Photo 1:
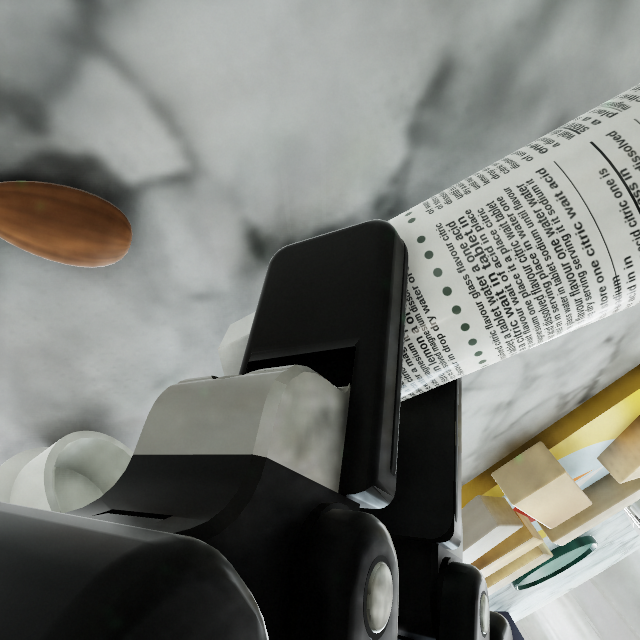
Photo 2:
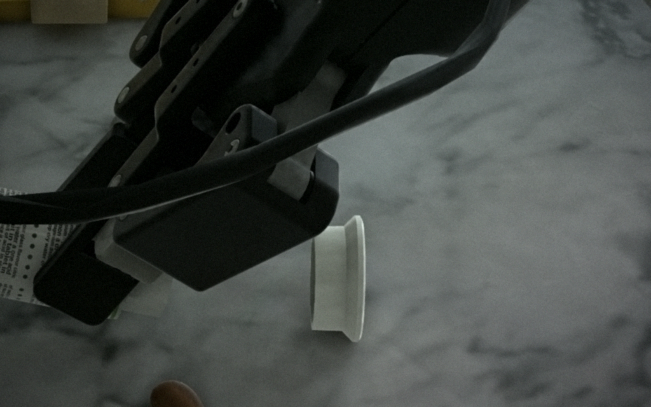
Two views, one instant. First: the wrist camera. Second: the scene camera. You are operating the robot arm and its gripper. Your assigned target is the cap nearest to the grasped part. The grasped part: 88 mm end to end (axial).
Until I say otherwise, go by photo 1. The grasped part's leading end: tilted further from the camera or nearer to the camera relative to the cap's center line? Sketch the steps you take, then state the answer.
If it were straight, the grasped part would be seen about 72° from end-on
It's seen about 63° from end-on
Its rear end leans 72 - 63 = 9° nearer to the camera, so its leading end points further from the camera
Final answer: further
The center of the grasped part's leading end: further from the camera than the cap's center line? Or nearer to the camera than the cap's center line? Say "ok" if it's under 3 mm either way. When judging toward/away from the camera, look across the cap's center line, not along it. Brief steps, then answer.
Photo 1: leading end at (257, 380), cap at (108, 490)
Photo 2: leading end at (168, 275), cap at (312, 278)
Let g be the gap along the axis, d the offset away from photo 1's camera, and s the offset downward in photo 1
s ≈ 0.2 mm
In photo 1 it looks 30.2 mm out along the axis: 0.78 g + 0.62 d = 30.2
In photo 2 it looks 39.6 mm out along the axis: 1.0 g + 0.05 d = 39.6
Solving: g = 39.7 mm, d = -1.2 mm
Final answer: ok
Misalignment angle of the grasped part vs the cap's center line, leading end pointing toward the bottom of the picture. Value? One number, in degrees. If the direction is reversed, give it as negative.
-10
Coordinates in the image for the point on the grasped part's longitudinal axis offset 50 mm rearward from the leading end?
(512, 258)
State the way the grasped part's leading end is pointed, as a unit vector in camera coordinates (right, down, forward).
[-0.86, 0.43, 0.28]
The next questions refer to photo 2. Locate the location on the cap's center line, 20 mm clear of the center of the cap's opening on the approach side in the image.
(240, 277)
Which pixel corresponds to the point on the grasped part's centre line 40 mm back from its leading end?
(24, 245)
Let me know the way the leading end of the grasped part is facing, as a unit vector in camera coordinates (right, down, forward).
[0.96, 0.21, 0.21]
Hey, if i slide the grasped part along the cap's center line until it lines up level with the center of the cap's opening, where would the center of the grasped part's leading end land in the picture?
(313, 277)
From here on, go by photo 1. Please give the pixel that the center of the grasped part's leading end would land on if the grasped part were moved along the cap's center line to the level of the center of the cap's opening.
(104, 494)
